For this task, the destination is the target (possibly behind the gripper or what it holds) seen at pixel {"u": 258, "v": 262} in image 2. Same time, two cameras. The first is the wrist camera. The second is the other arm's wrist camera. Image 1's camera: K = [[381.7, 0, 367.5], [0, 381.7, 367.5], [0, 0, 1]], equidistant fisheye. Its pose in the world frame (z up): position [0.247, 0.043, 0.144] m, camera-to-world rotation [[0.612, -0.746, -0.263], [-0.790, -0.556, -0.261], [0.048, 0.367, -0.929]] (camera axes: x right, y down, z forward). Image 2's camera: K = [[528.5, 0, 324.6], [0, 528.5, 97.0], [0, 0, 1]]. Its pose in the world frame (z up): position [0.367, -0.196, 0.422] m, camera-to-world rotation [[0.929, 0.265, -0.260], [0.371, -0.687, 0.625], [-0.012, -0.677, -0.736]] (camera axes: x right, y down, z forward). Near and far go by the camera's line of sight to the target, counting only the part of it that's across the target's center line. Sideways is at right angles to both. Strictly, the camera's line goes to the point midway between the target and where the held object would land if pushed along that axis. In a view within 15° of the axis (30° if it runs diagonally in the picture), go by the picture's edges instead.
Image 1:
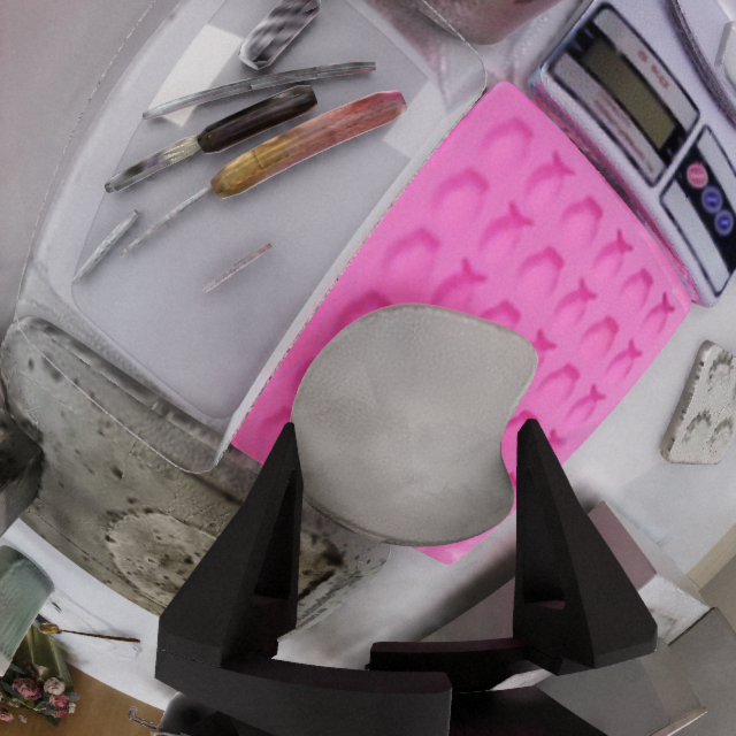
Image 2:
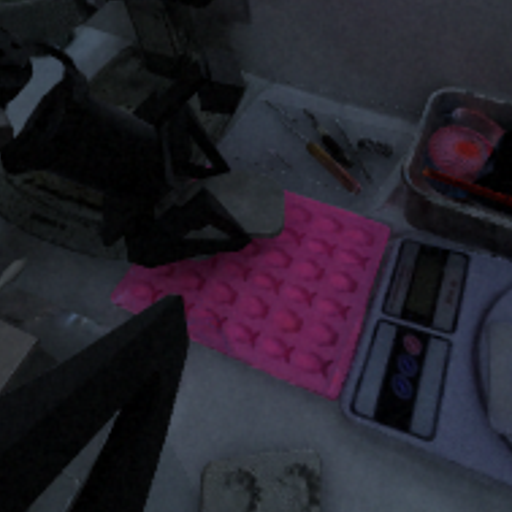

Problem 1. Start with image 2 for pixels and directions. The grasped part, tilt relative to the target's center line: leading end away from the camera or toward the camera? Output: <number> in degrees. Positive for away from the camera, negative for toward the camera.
-9
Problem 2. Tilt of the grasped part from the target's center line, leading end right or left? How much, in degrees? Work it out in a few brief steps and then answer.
Leading end at (229, 215)
10 mm back along its center line: (227, 207)
If it were straight, that would be at (228, 208)
The difference has a component of 0.2 px left
At about 1.26 px/mm, that's 0.2 / 1.26 = 0.2 mm
Its tail end leans asin(0.2 / 10) = 1° that way, so its leading end points right
Answer: Right, 1°
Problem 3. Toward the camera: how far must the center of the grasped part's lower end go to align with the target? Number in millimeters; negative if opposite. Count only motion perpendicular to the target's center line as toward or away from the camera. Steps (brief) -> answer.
Image 2: leading end at (229, 215), target at (258, 262)
Image 1: leading end at (418, 438), target at (490, 368)
Let g be the gap along the axis, d the offset away from image 2's camera, and s the offset to the right in image 2
s ≈ -12.6 mm
In image 2 it looks 42.7 mm out along the axis: 0.44 g + 0.9 d + 0.03 s = 42.7
In image 1 it looks 1.6 mm out along the axis: 0.5 g - 0.59 d - 0.64 s = 1.6
Solving: g = 27.6 mm, d = 34.4 mm
Answer: 34.4
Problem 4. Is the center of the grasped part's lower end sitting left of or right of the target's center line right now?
Left
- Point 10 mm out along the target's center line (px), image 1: (498, 378)
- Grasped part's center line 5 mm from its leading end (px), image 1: (419, 446)
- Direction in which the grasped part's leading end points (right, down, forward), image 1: [0.10, -0.39, 0.92]
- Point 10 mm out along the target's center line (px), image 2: (257, 256)
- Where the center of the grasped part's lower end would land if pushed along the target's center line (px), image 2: (234, 231)
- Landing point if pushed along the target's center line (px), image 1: (407, 402)
